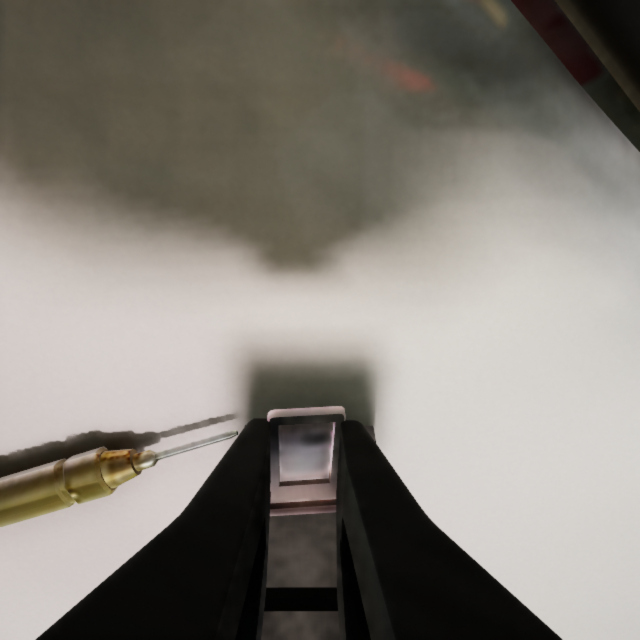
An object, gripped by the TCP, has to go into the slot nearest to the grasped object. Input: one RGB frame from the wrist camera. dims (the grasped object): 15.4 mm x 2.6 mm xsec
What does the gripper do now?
Swing the object's back end 3° right, pivoting on its leading end. Roll it 2° clockwise, as seen from its back end. Move the object 2.4 mm right and 2.7 mm to the near side. Then guide it straight in.
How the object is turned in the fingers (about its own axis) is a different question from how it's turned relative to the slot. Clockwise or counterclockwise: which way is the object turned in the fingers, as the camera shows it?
counterclockwise
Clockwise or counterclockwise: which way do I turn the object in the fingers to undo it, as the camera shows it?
clockwise
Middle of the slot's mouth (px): (313, 599)
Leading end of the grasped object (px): (303, 509)
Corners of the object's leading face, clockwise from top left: (256, 506), (349, 500), (350, 512), (256, 518)
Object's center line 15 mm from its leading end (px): (300, 441)
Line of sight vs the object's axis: 42°
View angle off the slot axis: 38°
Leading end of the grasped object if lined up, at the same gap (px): (317, 522)
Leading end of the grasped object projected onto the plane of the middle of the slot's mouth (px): (300, 585)
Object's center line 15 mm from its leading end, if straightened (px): (305, 439)
